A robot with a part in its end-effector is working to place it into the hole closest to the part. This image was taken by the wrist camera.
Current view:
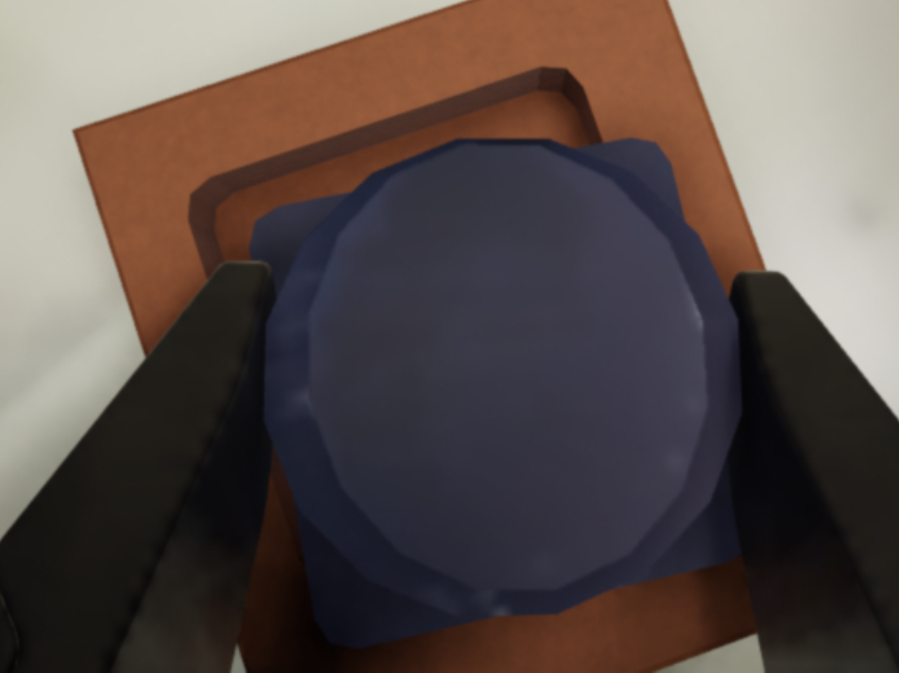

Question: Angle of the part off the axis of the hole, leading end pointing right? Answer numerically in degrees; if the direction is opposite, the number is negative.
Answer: -1
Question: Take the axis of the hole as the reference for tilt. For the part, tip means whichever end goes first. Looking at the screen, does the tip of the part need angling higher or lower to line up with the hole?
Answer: Higher
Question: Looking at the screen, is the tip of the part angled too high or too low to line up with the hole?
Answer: Too low
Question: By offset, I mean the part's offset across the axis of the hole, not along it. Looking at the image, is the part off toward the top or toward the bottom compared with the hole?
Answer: It's off toward the bottom of the image.
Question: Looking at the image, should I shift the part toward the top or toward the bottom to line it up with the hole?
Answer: Shift it toward the top of the image.
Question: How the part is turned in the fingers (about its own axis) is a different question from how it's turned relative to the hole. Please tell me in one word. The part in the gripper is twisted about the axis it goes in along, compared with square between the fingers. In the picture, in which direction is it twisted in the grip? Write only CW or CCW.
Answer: CCW
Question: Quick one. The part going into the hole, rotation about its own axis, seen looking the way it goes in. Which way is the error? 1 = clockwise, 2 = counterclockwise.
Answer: 1
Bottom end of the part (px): (500, 382)
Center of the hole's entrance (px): (444, 317)
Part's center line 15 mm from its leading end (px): (504, 372)
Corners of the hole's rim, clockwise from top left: (177, 188), (572, 56), (711, 446), (309, 592)
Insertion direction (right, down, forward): [-0.04, 0.10, 0.99]
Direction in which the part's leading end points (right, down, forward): [-0.07, 0.18, 0.98]
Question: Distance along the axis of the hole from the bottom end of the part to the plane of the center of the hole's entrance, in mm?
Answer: Can't tell exactly from nearly end-on: roughly 2 to 16 mm. A look from the side would settle it.
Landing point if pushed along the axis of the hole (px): (500, 381)
